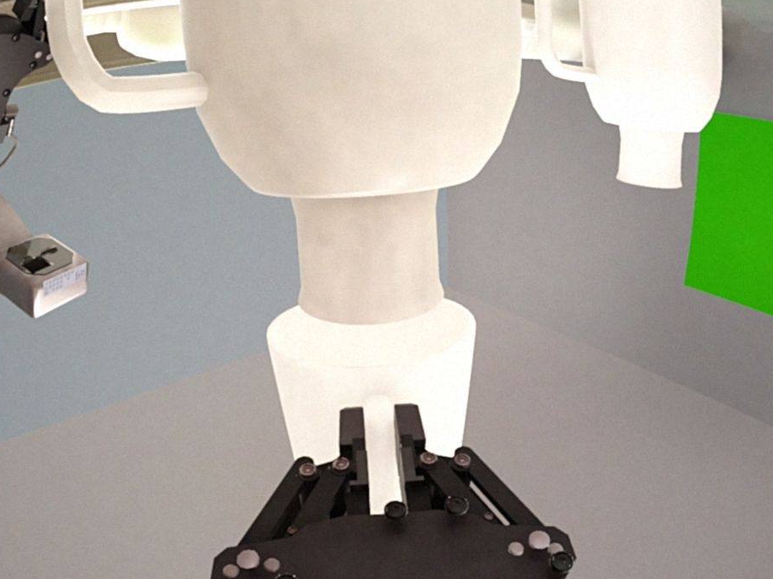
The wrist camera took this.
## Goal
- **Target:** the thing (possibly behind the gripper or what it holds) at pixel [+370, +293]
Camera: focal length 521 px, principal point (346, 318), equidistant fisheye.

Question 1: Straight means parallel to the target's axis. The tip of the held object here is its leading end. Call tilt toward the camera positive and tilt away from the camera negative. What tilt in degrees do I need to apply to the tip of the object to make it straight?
+4°
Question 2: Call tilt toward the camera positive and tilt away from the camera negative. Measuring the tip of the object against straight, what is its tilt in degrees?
-4°
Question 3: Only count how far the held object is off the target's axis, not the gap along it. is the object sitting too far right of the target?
no
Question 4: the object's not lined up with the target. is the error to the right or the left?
to the left
